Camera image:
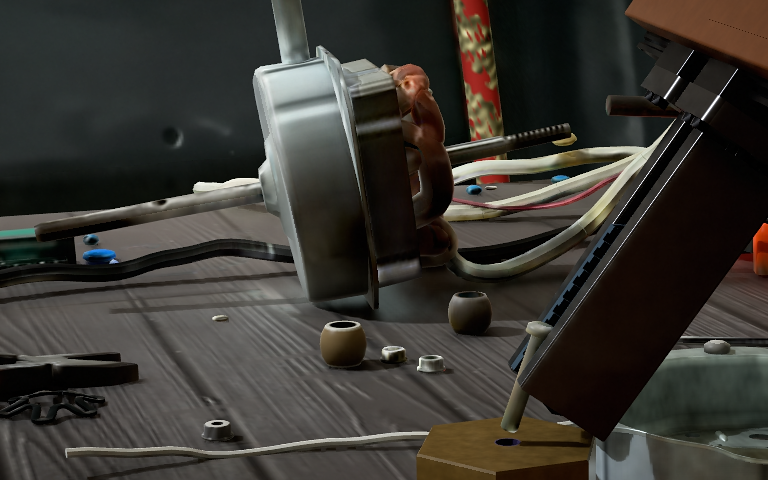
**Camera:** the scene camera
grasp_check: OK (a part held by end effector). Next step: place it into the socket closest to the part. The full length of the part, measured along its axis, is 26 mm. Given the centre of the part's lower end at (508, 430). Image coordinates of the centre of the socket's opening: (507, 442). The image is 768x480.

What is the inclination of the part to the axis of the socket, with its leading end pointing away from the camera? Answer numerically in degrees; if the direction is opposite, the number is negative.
-2

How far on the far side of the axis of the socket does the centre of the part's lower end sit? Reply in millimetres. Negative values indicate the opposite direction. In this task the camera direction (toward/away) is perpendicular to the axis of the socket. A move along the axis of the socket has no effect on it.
-0.4

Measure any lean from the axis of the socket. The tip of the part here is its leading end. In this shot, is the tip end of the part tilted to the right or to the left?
It's tilted to the left.

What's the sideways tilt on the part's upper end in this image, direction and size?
Right, 19°
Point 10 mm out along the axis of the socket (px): (507, 400)
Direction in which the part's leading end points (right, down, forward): [-0.30, 0.94, 0.16]
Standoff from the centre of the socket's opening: 3.0 mm
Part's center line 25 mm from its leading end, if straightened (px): (507, 324)
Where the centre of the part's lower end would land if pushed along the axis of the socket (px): (508, 442)
